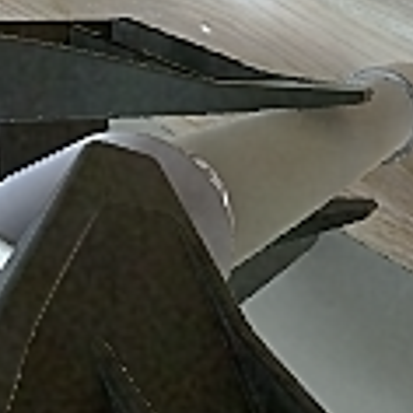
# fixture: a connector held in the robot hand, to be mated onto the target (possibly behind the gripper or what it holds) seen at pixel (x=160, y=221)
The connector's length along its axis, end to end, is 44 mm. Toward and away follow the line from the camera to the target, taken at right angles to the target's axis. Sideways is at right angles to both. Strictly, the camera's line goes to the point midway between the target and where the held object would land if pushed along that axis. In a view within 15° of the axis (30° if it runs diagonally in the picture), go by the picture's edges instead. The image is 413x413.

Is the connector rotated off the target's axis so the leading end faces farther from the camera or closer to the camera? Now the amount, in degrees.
Farther, 1°

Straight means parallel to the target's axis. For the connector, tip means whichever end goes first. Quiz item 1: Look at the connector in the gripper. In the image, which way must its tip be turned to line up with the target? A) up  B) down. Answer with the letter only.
B

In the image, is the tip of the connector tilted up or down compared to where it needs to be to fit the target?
up
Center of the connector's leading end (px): [135, 230]
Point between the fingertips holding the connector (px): [26, 222]
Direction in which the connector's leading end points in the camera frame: [0.48, -0.16, 0.86]
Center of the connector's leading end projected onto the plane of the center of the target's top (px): [161, 219]
